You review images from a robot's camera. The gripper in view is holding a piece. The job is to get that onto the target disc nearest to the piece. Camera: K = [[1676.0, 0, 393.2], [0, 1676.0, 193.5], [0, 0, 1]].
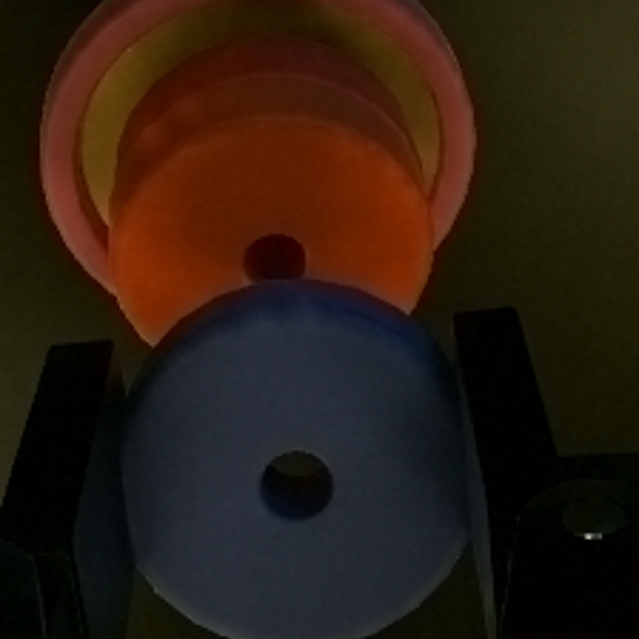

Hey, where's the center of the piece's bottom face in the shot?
[297, 443]
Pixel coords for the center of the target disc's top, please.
[275, 262]
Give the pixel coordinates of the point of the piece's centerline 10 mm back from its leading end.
[296, 481]
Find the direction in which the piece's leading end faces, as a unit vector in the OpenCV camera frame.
[-0.05, -0.23, 0.97]
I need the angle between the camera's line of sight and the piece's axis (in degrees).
22
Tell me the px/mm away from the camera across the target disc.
7.3
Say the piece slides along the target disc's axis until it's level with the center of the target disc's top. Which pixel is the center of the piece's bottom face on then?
[279, 324]
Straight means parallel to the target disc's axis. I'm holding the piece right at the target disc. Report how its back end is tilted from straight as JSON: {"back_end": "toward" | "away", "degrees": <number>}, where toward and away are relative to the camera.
{"back_end": "toward", "degrees": 19}
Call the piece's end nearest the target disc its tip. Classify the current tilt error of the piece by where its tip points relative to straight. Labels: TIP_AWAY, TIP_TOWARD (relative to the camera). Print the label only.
TIP_AWAY
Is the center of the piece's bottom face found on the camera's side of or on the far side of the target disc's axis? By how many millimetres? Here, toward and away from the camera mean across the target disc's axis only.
8.8 mm to the far side
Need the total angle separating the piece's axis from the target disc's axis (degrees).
20
